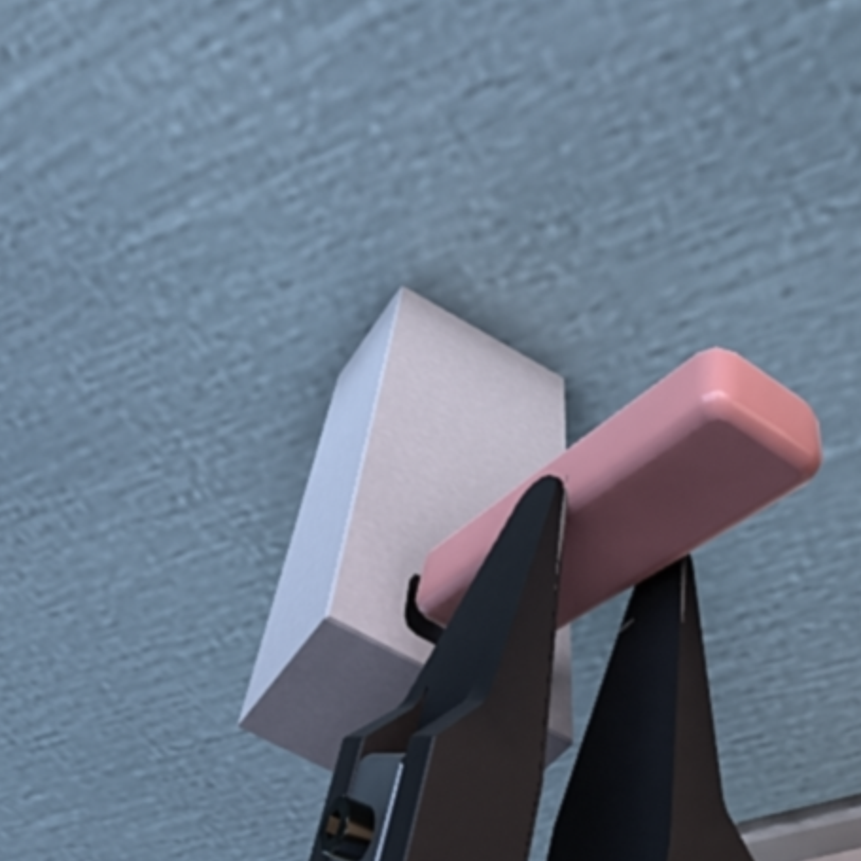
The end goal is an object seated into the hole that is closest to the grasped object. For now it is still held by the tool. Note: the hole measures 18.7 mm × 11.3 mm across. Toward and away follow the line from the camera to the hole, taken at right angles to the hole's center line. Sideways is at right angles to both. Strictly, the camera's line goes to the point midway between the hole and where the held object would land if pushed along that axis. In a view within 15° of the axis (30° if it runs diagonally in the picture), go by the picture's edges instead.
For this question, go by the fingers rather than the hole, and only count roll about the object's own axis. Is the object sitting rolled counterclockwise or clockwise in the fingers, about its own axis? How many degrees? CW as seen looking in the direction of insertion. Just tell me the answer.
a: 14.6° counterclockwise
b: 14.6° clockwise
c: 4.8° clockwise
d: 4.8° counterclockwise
c
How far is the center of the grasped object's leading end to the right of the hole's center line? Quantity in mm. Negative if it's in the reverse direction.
-1.9
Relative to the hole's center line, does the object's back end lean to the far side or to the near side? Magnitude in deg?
near side, 8.5°
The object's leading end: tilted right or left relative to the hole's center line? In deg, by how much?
left, 10.0°
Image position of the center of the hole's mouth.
(464, 627)
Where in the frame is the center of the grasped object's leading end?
(460, 610)
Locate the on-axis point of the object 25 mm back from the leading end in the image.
(577, 533)
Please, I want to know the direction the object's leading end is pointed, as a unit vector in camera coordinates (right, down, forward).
[-0.55, 0.55, 0.63]
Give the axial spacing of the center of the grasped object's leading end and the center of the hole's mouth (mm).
1.6 mm
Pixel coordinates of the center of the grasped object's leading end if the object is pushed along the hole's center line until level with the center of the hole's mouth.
(453, 617)
